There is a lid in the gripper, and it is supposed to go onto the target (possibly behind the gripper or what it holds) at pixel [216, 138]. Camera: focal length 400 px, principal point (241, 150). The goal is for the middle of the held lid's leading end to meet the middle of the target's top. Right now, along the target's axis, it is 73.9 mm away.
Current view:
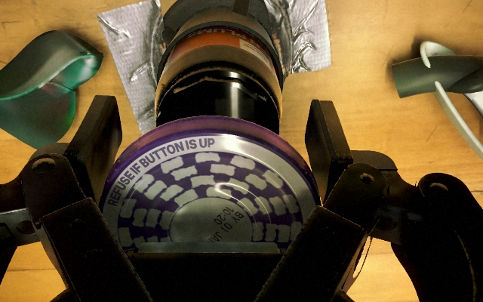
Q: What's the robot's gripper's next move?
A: Tilt the lid's back end 4 deg away from the camera, pivoting on its leading end. Move the lid 12 mm away from the camera. Then slide it straight on.
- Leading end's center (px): (212, 216)
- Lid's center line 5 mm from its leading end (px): (211, 225)
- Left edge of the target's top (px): (155, 135)
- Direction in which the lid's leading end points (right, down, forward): [-0.03, -0.43, 0.90]
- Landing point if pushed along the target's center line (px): (217, 116)
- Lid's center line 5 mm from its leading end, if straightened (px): (211, 226)
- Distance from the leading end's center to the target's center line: 12 mm
